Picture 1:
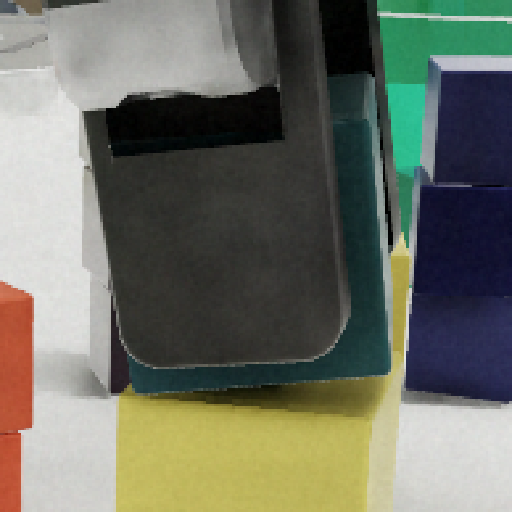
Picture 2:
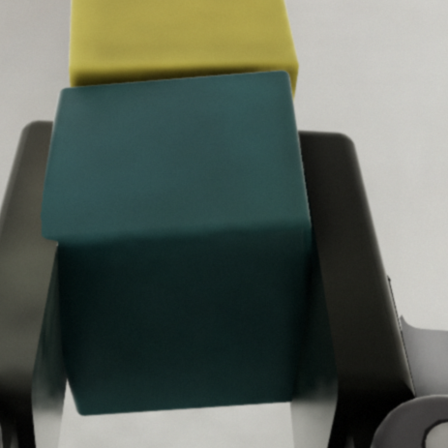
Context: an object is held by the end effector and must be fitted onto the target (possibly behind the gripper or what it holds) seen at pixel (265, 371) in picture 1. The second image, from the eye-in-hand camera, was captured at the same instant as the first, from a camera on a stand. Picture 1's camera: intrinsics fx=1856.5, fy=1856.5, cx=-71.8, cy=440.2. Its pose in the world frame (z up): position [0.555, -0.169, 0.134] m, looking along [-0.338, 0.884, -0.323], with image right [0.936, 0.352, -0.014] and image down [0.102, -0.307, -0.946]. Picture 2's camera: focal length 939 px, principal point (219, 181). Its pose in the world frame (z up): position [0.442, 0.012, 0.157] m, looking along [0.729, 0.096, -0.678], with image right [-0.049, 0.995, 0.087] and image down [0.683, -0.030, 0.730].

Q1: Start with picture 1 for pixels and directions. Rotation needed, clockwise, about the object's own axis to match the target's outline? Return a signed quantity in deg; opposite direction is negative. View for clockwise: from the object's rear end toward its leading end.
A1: 7

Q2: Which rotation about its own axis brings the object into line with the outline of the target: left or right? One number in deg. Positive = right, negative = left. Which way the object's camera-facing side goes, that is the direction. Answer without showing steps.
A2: -7

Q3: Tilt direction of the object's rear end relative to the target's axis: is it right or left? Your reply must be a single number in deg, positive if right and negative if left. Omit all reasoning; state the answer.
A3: -8

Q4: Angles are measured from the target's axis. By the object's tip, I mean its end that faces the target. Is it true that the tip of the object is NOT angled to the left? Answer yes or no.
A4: yes

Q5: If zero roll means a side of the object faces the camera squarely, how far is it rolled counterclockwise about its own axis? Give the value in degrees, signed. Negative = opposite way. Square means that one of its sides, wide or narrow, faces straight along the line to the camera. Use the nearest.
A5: -6

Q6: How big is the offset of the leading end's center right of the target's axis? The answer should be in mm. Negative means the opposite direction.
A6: 0.2

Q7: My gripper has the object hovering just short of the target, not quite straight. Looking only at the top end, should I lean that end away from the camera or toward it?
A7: Away from the camera.

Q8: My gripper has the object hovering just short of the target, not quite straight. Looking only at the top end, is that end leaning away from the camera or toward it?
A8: Toward the camera.

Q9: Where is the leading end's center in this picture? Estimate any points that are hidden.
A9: (267, 346)

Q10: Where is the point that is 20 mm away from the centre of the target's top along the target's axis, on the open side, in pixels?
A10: (273, 183)

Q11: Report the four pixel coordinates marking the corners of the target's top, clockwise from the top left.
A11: (173, 330), (406, 349), (372, 420), (113, 395)

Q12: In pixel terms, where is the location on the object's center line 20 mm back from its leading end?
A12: (248, 160)

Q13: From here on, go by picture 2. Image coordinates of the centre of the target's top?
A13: (183, 149)

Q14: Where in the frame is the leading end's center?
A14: (185, 166)

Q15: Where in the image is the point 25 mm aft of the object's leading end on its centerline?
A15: (183, 326)

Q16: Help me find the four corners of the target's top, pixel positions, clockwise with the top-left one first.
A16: (66, 67), (302, 63), (279, 216), (80, 223)

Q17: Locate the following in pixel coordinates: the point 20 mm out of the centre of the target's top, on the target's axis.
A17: (194, 283)

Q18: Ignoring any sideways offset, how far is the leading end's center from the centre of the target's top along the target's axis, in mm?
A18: 2.7 mm

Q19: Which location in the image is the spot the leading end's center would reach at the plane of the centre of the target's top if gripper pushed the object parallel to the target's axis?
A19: (183, 150)

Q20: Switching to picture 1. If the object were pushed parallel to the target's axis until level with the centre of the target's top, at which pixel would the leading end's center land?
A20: (266, 371)
